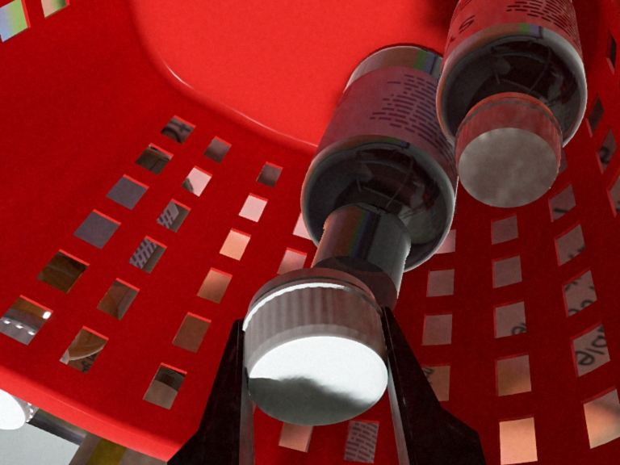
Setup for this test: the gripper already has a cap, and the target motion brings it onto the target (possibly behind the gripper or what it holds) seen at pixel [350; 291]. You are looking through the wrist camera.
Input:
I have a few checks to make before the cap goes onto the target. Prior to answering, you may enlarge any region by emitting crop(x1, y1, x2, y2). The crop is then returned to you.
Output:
crop(170, 160, 460, 450)
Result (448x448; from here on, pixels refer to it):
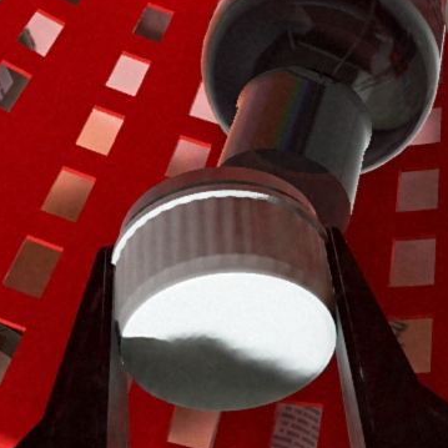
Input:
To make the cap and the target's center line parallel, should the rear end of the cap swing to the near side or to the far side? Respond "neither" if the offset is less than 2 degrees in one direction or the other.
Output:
Far side
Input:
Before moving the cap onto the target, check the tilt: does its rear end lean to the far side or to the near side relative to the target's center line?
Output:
Near side
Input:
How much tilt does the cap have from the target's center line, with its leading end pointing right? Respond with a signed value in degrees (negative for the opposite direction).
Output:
-17
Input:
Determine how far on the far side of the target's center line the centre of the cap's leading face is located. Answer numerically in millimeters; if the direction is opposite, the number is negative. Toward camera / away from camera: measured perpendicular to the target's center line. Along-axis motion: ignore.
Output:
-1.8
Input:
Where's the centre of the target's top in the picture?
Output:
[279, 203]
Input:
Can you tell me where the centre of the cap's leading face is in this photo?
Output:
[219, 240]
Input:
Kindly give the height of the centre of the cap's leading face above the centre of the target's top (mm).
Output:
12.2
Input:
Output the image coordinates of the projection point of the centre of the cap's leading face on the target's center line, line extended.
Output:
[262, 262]
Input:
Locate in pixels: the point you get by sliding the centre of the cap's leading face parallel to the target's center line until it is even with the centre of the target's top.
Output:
[239, 182]
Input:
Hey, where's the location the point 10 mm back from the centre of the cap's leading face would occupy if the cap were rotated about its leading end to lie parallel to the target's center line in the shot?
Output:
[201, 293]
